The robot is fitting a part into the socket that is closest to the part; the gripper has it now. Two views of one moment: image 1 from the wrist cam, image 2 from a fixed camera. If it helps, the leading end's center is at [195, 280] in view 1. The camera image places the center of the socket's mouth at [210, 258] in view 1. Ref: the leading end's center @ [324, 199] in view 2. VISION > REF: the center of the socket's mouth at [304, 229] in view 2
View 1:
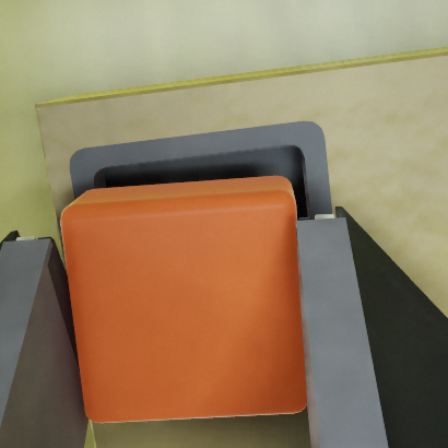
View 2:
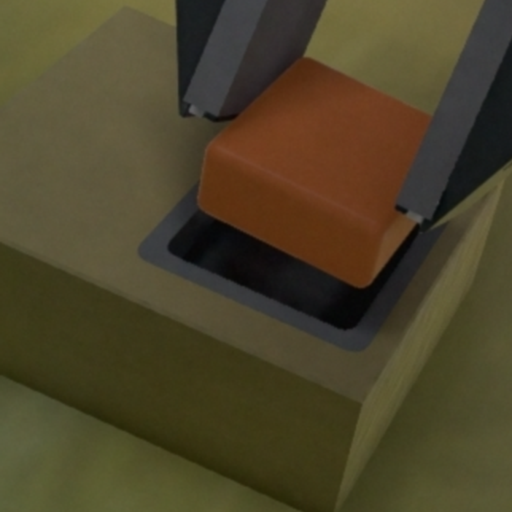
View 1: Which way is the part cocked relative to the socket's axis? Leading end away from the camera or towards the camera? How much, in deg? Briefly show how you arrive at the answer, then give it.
Leading end at [195, 280]
10 mm back along its center line: [188, 303]
If it were straight, that would be at [189, 303]
The difference has a component of 0.5 px away from the camera
At about 6.92 px/mm, that's 0.5 / 6.92 = 0.1 mm
Its rear end leans asin(0.1 / 10) = 1° that way, so its leading end points towards the camera
Final answer: Towards, 1 deg
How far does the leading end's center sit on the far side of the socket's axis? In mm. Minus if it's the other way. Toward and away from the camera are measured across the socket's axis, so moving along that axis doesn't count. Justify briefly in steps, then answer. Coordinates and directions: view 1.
View 1: leading end at [195, 280], socket at [210, 258]
View 2: leading end at [324, 199], socket at [304, 229]
Let g be the gap along the axis, d the offset away from view 1's camera, and s the offset to the right in view 1
s ≈ -1.6 mm
In view 1 it looks 3.6 mm out along the axis: 0.29 g + 0.96 d + 0.02 s = 3.6
In view 2 it looks 5.5 mm out along the axis: 0.72 g + 0.55 d + 0.43 s = 5.5
Solving: g = 7.4 mm, d = 1.5 mm
Final answer: 1.5
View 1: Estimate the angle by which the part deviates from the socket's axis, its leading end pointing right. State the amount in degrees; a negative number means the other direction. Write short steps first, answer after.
Leading end at [195, 280]
10 mm back along its center line: [188, 303]
If it were straight, that would be at [189, 303]
The difference has a component of 1.4 px left
At about 7.27 px/mm, that's 1.4 / 7.27 = 0.2 mm
Its rear end leans asin(0.2 / 10) = 1° that way, so its leading end points right
Final answer: 1
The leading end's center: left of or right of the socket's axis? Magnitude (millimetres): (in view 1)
Left, 1.6 mm
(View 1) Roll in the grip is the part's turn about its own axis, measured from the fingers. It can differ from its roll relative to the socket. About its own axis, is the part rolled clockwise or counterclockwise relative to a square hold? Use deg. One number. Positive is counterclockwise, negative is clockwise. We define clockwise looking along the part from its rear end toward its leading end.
0
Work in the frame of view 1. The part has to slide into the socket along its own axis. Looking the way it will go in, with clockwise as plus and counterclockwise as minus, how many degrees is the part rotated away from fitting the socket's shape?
+3°
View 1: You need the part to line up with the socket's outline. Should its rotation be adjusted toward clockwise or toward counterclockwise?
It should be adjusted toward counterclockwise.
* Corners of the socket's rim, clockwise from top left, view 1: [91, 169], [303, 143], [325, 345], [123, 366]
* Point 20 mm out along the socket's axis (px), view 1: [202, 301]
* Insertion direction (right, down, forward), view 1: [0.03, -0.18, 0.98]
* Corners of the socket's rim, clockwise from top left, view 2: [262, 137], [433, 211], [351, 334], [161, 250]
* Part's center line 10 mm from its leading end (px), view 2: [335, 155]
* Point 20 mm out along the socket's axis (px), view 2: [322, 141]
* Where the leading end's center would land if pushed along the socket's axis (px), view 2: [317, 231]
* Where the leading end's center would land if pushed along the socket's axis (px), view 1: [198, 266]
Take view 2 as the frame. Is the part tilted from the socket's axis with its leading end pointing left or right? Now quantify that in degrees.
Left, 1 deg
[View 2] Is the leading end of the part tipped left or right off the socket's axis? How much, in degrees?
Left, 1 deg
